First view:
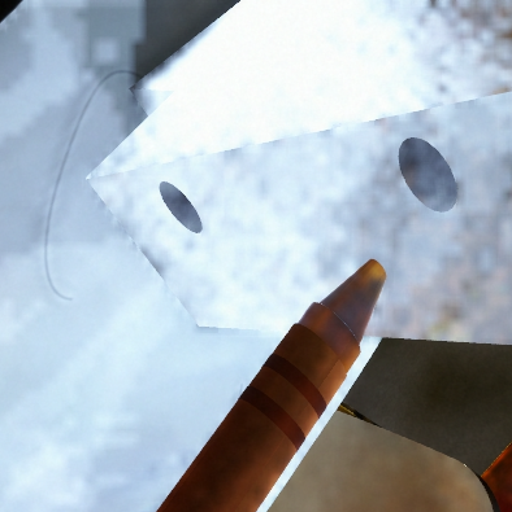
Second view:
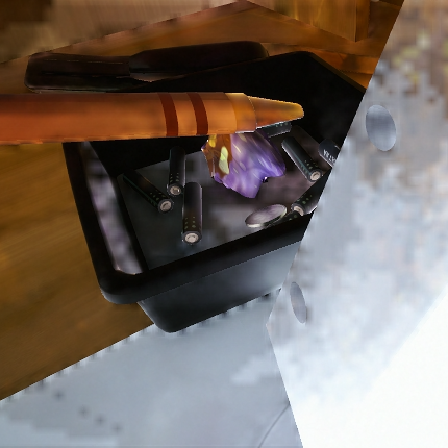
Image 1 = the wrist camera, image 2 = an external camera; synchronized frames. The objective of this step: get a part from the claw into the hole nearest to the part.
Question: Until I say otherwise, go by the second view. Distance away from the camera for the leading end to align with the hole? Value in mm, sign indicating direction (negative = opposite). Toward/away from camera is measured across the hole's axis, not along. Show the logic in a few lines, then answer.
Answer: The second view: leading end at [300, 110], hole at [379, 127]
The first view: leading end at [379, 267], hole at [427, 176]
Let g be the gap along the axis, d the offset away from the second view's camera, and s the offset downward in the second view
s ≈ -0.2 mm
In the second view it looks 16.0 mm out along the axis: 0.83 g + 0.56 d = 16.0
In the first view it looks 0.6 mm across the axis (right is positive): -0.93 d - 0.38 s = 0.6
Solving: g = 19.7 mm, d = -0.6 mm
Final answer: 0.6
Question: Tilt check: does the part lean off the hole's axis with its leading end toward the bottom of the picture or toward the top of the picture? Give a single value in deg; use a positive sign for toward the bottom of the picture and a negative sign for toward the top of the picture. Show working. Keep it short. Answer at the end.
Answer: Leading end at [300, 110]
30 mm back along its center line: [137, 114]
If it were straight, that would be at [136, 77]
The difference has a component of 36.3 px toward the bottom of the picture
At about 6.16 px/mm, that's 36.3 / 6.16 = 5.9 mm
Its back end leans asin(5.9 / 30) = 11° that way, so its leading end points toward the top of the picture
Final answer: -11
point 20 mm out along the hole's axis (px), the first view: [374, 266]
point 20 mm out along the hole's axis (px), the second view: [297, 111]
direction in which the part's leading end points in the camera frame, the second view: [0.89, -0.14, 0.43]
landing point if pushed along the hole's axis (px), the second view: [381, 126]
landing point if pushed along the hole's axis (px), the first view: [431, 178]
